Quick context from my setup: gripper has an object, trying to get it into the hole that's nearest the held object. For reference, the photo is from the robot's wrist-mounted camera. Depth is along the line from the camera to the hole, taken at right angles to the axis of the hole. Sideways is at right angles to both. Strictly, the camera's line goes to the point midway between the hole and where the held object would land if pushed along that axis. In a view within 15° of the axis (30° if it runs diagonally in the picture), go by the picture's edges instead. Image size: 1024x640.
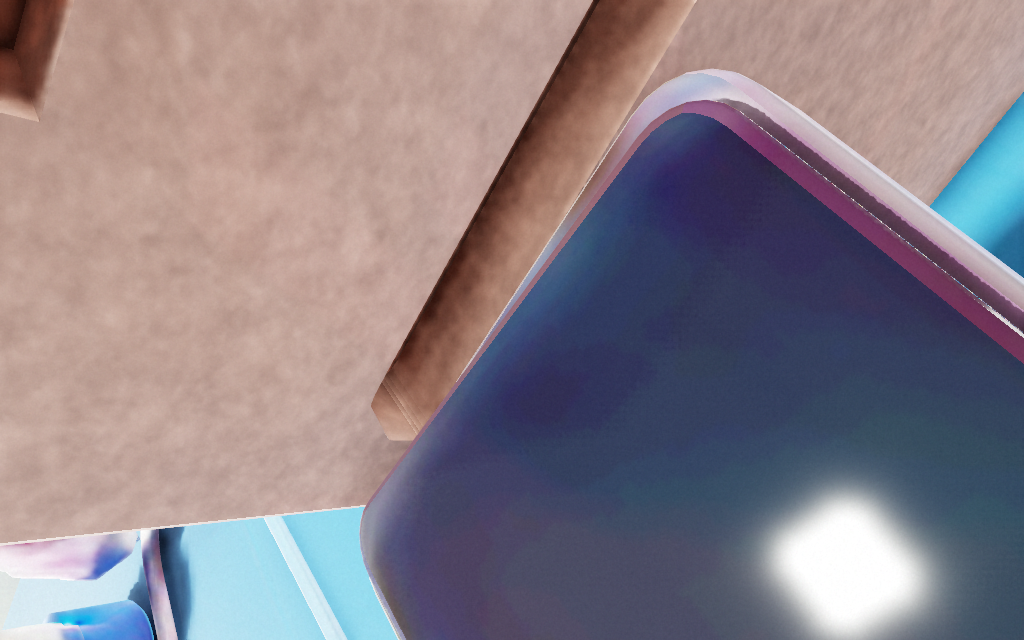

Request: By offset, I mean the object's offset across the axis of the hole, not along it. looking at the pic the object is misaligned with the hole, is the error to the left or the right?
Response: to the left
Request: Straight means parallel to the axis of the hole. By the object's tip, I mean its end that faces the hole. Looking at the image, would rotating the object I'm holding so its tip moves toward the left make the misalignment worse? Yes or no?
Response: No
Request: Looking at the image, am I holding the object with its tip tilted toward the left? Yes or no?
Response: No
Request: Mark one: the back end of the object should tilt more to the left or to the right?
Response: right
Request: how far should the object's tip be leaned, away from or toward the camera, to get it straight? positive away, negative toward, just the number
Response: +5°
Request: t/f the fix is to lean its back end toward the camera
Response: true
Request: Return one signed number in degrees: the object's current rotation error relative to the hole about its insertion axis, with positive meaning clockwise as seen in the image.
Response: -2
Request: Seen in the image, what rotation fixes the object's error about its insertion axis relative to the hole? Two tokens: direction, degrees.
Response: clockwise 2
